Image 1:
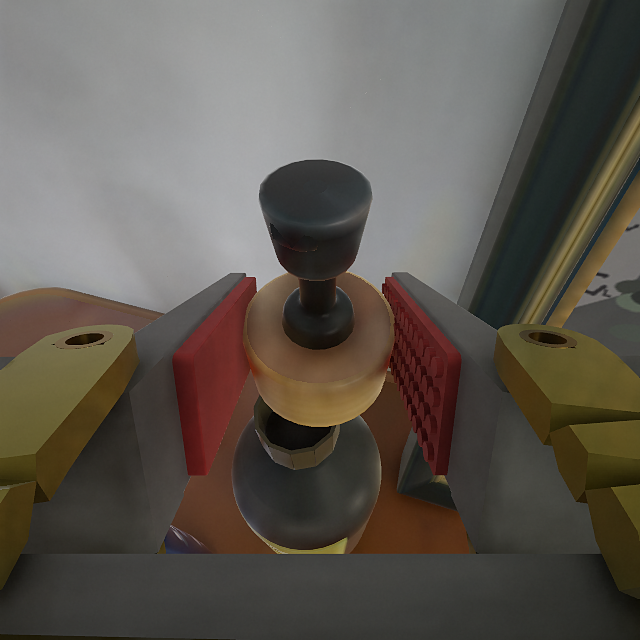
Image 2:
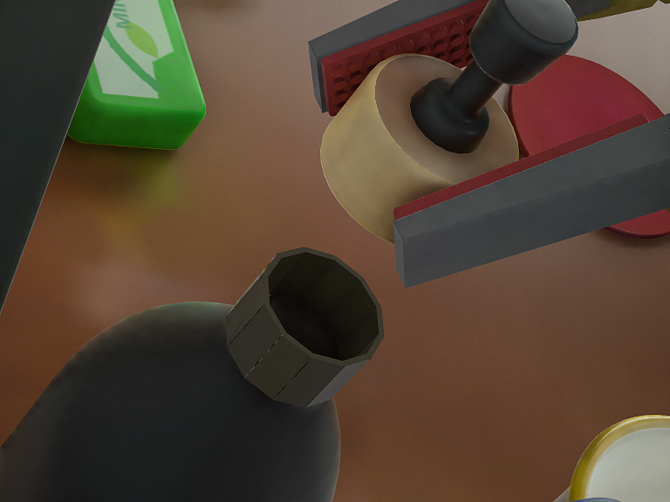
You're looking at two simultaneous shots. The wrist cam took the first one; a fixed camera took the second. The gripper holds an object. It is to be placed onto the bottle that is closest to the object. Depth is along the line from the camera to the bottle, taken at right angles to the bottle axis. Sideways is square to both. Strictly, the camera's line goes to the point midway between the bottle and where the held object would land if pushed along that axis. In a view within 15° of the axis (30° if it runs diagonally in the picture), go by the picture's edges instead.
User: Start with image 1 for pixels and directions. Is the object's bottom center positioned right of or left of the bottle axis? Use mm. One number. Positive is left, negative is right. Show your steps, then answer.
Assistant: Bottom at (319, 365), bottle at (296, 410)
Gap along the axis ≈ 35.1 mm
Pushed straight on, it lands at (322, 414)
Its miss has a component of 25.1 px right
Scale that way ≈ 2.76 px/mm
Offset = 25.1 / 2.76 = 9.1 mm
=> -9.1
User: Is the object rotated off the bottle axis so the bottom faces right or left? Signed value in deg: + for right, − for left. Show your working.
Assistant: Bottom at (319, 365)
50 mm back along its center line: (316, 225)
If it were straight, that would be at (312, 226)
The difference has a component of 3.9 px right
At about 5.51 px/mm, that's 3.9 / 5.51 = 0.7 mm
Its tail end leans asin(0.7 / 50) = 1° that way, so its bottom points left
=> -1
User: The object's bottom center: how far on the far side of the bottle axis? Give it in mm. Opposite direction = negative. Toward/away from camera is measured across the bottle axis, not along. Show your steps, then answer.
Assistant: Image 1: bottom at (319, 365), bottle at (296, 410)
Image 2: bottom at (393, 182), bottle at (324, 305)
Let g be the gap along the axis, d the offset away from image 1's camera, and s the offset to the right in image 1
s ≈ 9.1 mm
In image 1 it looks 10.9 mm out along the axis: 0.41 g + 0.91 d - 0.07 s = 10.9
In image 2 it looks 29.9 mm out along the axis: 0.72 g - 0.62 d + 0.3 s = 29.9
Solving: g = 35.1 mm, d = -3.1 mm
=> -3.1
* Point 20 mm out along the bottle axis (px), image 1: (291, 385)
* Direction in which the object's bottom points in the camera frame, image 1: [0.01, 0.61, 0.79]
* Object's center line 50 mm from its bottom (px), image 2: (518, 35)
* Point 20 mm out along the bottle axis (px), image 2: (368, 257)
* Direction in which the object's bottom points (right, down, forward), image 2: [-0.48, 0.56, 0.67]
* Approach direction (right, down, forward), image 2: [-0.49, 0.55, 0.68]
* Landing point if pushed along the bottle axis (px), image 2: (315, 270)
